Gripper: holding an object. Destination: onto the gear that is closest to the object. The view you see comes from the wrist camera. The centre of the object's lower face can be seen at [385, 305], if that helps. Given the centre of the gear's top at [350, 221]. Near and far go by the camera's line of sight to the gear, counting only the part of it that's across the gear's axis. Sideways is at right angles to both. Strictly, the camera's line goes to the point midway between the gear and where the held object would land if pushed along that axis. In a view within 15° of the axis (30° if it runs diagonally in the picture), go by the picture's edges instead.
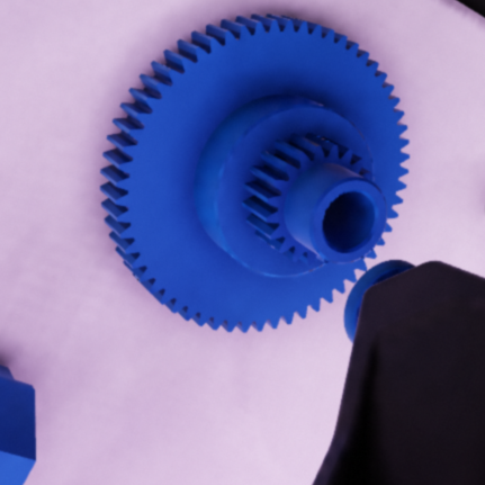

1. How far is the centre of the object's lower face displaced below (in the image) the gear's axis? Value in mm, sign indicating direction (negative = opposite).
8.2

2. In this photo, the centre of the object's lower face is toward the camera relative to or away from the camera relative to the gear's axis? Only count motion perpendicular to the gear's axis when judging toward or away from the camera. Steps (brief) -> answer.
Leading end at [385, 305], gear at [350, 221]
Gap along the axis ≈ 23.4 mm
Pushed straight on, it lands at [313, 256]
Its miss has a component of 12.5 px toward the camera
Scale that way ≈ 4.91 px/mm
Offset = 12.5 / 4.91 = 2.5 mm
Final answer: Toward

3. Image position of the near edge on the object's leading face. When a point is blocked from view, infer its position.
[351, 285]

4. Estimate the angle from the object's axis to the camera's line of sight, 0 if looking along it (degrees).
39
